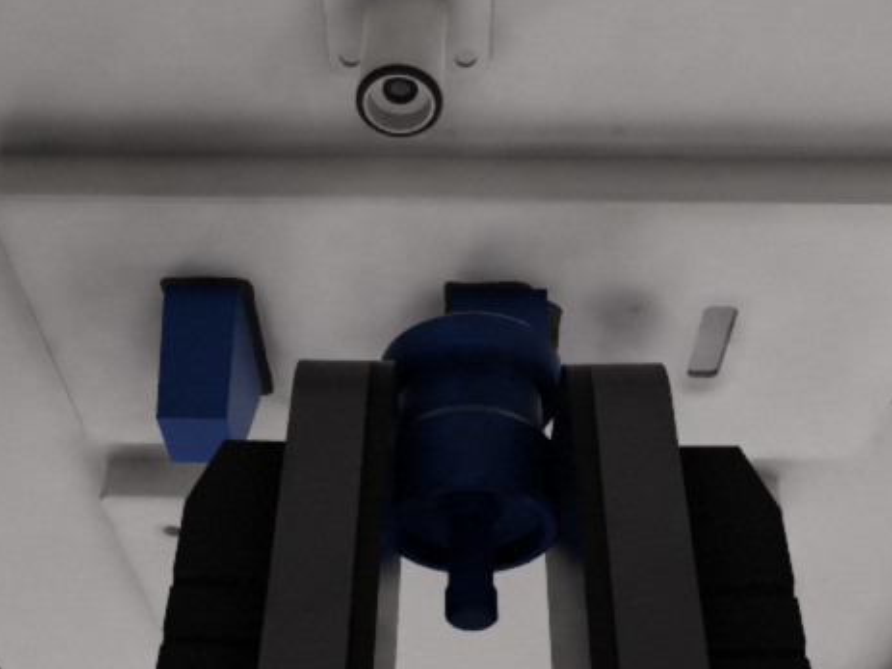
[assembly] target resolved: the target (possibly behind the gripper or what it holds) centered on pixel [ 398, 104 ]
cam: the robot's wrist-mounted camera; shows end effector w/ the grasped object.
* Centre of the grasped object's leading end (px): (470, 369)
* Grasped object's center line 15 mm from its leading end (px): (469, 532)
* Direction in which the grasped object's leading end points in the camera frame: [0.04, -0.83, 0.56]
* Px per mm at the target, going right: 10.4

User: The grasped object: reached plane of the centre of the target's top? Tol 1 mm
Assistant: No
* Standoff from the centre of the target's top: 33.1 mm
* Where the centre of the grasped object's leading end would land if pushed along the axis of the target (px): (475, 95)
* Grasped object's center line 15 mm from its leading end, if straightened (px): (466, 532)

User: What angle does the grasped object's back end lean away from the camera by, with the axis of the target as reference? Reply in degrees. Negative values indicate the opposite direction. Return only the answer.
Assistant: 0

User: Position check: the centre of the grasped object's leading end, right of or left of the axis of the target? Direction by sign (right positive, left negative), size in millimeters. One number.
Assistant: +7.3

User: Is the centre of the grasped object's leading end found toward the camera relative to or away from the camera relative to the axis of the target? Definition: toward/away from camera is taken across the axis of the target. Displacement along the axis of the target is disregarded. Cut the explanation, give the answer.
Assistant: Toward

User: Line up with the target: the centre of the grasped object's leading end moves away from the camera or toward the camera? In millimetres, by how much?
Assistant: 1.5 mm away
